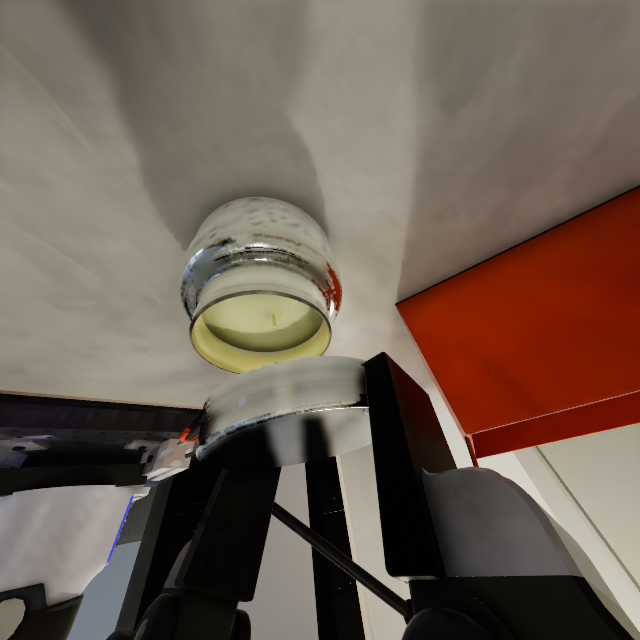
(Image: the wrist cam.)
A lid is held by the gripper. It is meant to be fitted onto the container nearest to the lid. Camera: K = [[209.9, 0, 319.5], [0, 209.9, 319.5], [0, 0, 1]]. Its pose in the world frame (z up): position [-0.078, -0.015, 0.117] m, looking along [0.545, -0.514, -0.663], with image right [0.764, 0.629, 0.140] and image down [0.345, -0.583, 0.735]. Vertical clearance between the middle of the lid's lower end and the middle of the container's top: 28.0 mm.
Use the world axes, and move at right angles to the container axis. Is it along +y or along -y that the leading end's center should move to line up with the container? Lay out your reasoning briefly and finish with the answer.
Move right ≈ -13.9 mm, along [0.84, 0.54, 0.00]
Move farther from the camera ≈ 0.8 mm, along [0.54, -0.84, 0.00]
y: -13.9 × 0.54 + 0.8 × -0.84 = -8.2 mm
Answer: -y

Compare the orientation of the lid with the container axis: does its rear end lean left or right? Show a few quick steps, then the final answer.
Leading end at (303, 404)
10 mm back along its center line: (307, 435)
If it were straight, that would be at (306, 435)
The difference has a component of 0.9 px right
At about 3.09 px/mm, that's 0.9 / 3.09 = 0.3 mm
Its rear end leans asin(0.3 / 10) = 2° that way, so its leading end points left
Answer: right

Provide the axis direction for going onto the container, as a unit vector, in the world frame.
[0.00, 0.00, -1.00]

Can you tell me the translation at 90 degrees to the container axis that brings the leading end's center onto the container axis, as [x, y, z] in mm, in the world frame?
[-11.3, -8.1, 0.0]

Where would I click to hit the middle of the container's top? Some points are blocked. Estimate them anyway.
(265, 343)

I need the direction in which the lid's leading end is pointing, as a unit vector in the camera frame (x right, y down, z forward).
[-0.17, -0.73, 0.66]

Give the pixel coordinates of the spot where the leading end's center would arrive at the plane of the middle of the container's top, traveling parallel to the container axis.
(297, 341)
